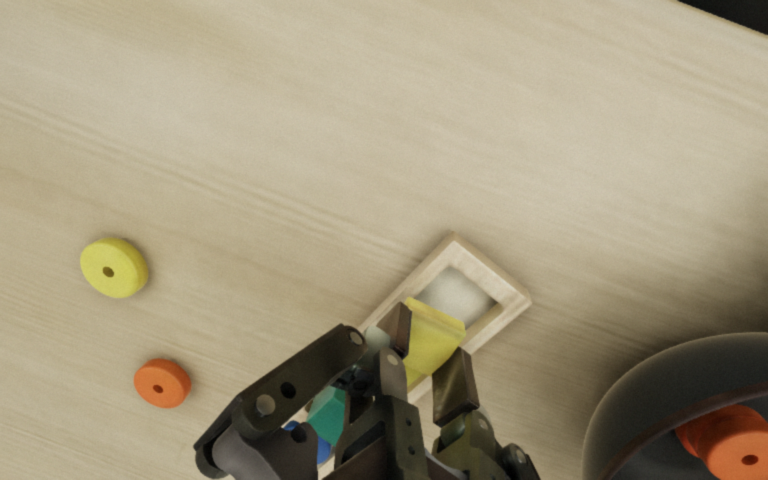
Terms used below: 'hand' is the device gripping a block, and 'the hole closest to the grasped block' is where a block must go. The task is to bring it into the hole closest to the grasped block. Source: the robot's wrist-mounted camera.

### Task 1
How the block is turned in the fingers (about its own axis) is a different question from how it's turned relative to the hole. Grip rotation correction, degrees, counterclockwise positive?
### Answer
-12.8°

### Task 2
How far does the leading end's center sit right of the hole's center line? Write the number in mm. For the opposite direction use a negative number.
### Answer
-15.8

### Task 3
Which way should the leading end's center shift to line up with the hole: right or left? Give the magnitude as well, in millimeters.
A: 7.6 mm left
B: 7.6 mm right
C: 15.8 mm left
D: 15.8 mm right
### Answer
D

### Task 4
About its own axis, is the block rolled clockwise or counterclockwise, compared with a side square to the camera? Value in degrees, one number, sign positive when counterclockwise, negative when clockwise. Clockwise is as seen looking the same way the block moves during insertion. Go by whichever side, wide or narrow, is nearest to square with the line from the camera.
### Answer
-29.2

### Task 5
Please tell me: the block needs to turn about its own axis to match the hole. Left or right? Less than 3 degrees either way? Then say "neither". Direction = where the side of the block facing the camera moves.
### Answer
right

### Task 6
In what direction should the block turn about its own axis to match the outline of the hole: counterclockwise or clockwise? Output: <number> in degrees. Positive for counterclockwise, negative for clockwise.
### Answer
-11.6

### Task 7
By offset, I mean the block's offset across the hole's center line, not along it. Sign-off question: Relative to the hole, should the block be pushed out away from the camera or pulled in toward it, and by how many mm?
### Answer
In toward the camera, 7.3 mm

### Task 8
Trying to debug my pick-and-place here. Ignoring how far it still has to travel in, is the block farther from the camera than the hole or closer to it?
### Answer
Farther
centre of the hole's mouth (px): [452, 310]
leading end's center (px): [421, 331]
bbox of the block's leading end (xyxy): [380, 295, 464, 365]
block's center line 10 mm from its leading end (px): [421, 343]
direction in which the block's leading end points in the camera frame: [0.08, -0.38, 0.92]
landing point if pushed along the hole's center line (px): [422, 320]
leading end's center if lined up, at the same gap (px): [452, 321]
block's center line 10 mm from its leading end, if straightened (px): [420, 343]
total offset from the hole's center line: 17.4 mm
